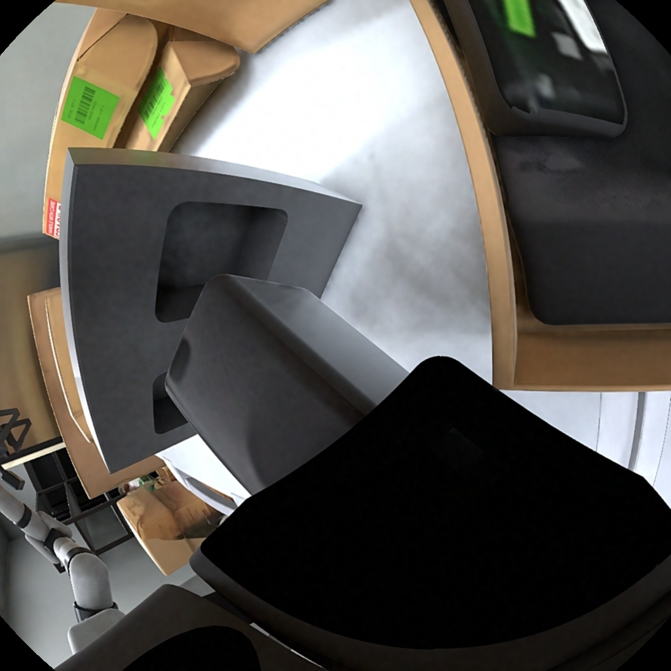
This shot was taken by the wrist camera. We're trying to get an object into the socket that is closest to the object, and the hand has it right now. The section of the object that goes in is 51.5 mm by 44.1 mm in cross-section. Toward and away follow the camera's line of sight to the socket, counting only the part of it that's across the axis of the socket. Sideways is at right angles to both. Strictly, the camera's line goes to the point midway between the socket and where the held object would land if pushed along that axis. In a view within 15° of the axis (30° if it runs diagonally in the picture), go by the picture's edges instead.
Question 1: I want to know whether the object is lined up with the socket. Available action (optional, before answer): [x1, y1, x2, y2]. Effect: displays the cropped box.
[0, 110, 410, 520]
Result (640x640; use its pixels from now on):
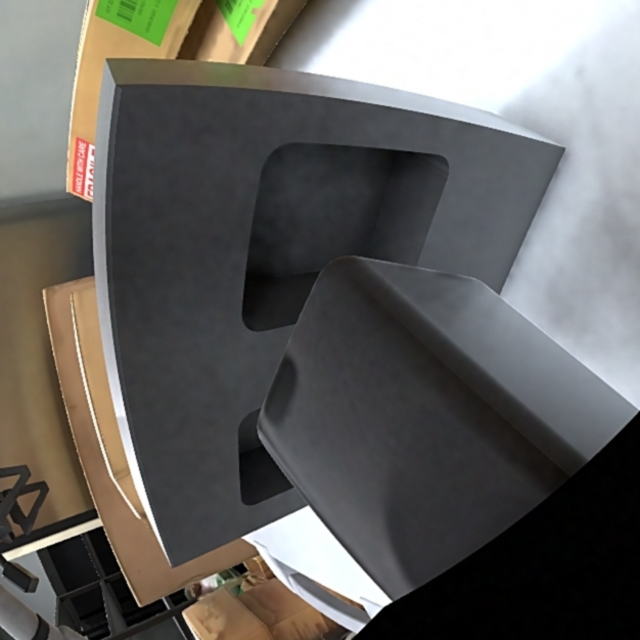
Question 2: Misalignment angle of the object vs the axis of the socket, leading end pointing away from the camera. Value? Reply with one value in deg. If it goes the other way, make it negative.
-4
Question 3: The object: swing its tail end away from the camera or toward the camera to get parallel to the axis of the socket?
Toward
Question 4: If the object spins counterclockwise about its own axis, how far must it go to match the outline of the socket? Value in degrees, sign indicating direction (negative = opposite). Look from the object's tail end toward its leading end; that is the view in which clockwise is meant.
+15
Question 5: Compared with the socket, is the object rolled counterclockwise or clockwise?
Clockwise
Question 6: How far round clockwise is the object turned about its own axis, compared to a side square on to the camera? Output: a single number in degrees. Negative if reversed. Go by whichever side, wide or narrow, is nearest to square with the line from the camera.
-30
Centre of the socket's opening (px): (349, 238)
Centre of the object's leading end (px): (366, 343)
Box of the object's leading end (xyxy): [249, 248, 468, 427]
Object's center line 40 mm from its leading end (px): (496, 470)
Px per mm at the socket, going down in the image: 3.9
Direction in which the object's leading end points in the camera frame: [-0.74, -0.61, 0.30]
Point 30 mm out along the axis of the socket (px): (420, 300)
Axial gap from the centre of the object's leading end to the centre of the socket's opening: 27.0 mm
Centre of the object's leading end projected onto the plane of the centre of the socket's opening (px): (308, 281)
